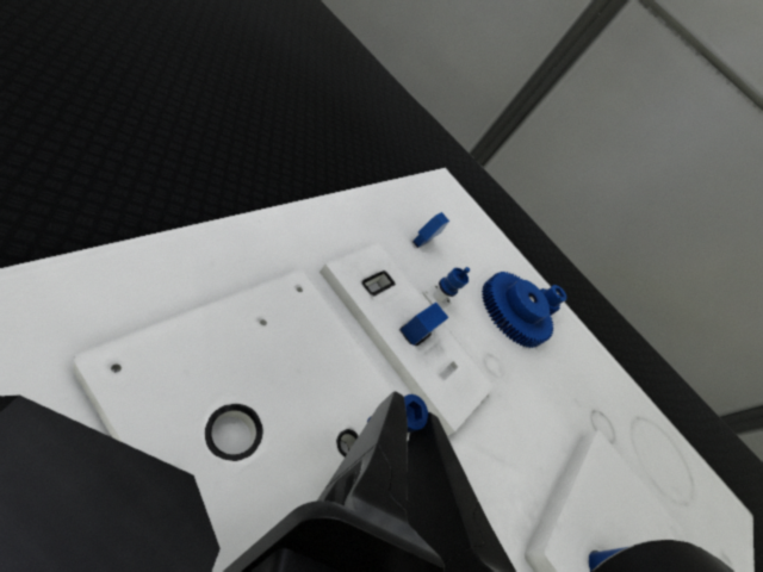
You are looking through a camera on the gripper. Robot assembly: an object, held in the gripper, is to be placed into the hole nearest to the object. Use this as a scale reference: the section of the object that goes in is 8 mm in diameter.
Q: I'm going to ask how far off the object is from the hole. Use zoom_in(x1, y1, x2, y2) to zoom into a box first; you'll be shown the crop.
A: zoom_in(320, 380, 440, 500)
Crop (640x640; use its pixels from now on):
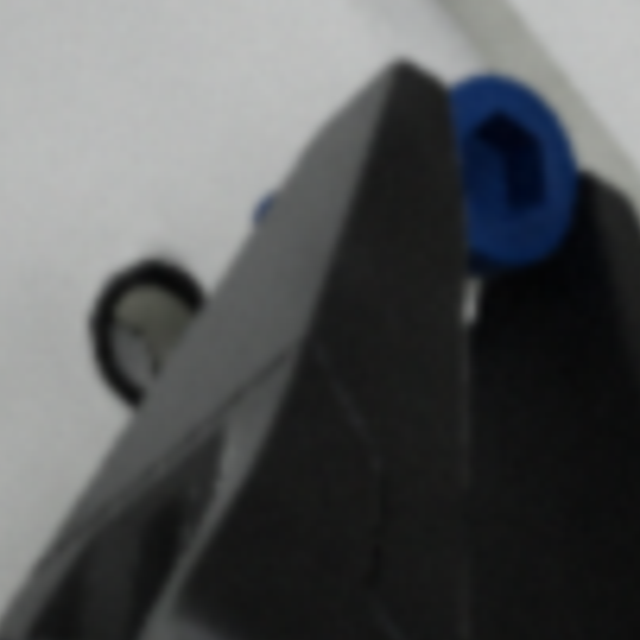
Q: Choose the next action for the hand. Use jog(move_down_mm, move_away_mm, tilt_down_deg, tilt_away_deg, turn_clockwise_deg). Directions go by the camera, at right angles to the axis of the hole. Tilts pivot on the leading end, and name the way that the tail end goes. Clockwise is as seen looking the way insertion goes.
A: jog(0.3, -0.1, -8, 4, 0)
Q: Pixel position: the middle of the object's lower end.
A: (293, 241)
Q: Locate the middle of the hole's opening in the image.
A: (158, 338)
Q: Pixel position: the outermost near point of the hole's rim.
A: (118, 365)
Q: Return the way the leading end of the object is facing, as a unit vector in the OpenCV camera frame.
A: [-0.52, 0.42, 0.74]
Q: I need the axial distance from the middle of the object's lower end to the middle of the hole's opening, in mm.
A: 23.0 mm
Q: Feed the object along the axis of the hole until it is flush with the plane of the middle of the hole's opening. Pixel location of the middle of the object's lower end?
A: (157, 334)
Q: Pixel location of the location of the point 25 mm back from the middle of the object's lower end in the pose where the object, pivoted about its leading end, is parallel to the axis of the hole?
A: (472, 118)
